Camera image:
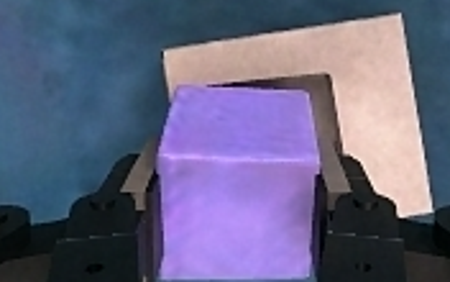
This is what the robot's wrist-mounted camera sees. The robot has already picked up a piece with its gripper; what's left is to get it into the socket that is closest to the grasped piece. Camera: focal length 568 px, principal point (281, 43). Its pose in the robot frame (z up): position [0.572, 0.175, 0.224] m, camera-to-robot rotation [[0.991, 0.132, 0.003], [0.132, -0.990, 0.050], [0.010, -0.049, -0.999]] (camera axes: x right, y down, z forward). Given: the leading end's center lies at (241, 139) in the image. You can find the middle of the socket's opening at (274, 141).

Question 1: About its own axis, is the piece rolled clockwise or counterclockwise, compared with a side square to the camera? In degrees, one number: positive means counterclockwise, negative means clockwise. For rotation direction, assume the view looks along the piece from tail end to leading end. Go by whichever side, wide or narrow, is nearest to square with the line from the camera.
1
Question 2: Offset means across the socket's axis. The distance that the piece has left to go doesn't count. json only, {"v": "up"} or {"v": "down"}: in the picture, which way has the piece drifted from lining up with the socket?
{"v": "up"}
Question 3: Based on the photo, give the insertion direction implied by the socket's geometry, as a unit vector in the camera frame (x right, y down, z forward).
[-0.01, 0.05, 1.00]
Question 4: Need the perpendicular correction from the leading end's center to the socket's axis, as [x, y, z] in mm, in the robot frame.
[9.7, -1.5, 0.0]
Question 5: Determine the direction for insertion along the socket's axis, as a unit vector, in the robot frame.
[0.00, 0.00, -1.00]
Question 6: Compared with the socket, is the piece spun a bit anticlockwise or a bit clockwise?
clockwise
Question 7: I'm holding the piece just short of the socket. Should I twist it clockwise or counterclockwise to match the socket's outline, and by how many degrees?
Counterclockwise, 10 degrees.
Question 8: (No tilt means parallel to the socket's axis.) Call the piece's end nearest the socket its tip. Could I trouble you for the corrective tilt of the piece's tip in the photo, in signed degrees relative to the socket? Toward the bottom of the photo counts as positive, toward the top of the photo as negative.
+27°
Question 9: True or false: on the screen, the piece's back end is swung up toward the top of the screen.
False
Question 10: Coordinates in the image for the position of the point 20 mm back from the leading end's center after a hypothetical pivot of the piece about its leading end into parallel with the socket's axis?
(236, 149)
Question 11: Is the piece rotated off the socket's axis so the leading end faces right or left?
Left
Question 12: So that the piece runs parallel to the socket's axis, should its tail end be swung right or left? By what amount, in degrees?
2 degrees left
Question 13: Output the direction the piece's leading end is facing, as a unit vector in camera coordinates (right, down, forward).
[-0.04, -0.40, 0.91]
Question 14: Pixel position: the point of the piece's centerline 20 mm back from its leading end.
(239, 183)
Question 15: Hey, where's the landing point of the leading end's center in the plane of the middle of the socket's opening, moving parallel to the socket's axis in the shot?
(244, 133)
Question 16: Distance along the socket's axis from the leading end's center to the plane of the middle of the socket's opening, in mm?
Can't tell exactly when looking along the axis: roughly 14 to 33 mm. A look from the side would help.
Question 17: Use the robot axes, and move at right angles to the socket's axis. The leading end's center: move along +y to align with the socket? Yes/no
No
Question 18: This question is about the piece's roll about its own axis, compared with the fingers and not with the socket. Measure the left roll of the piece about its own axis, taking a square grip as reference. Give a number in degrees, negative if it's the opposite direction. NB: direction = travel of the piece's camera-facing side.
0
